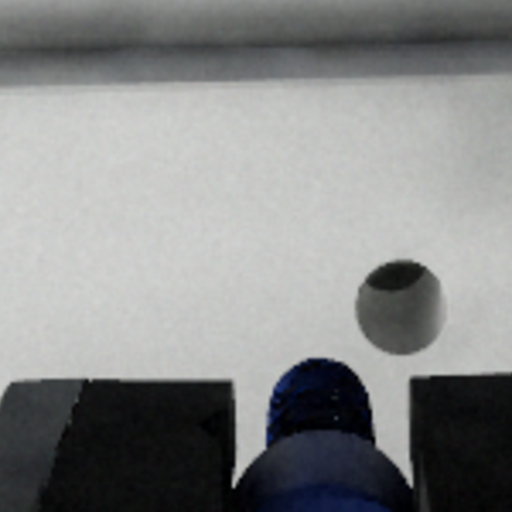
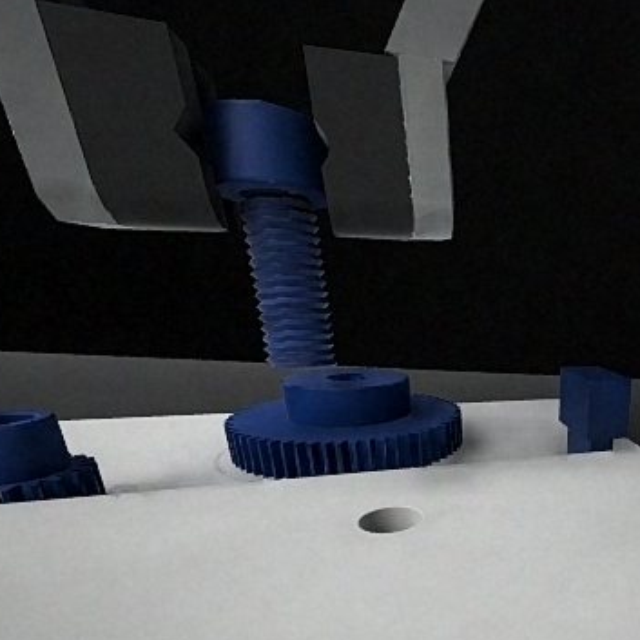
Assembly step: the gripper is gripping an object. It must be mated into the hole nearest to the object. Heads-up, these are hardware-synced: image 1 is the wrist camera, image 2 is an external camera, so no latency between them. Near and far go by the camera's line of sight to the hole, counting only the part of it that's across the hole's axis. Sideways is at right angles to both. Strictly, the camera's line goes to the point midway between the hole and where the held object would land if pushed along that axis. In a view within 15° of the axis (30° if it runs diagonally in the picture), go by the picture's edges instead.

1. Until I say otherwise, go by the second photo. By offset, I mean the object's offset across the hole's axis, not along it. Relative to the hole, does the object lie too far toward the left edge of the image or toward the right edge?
It lies too far toward the left edge.
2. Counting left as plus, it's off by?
8.7 mm
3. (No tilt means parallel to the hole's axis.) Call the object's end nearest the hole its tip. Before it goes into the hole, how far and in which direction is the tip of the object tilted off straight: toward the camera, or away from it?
7° toward the camera
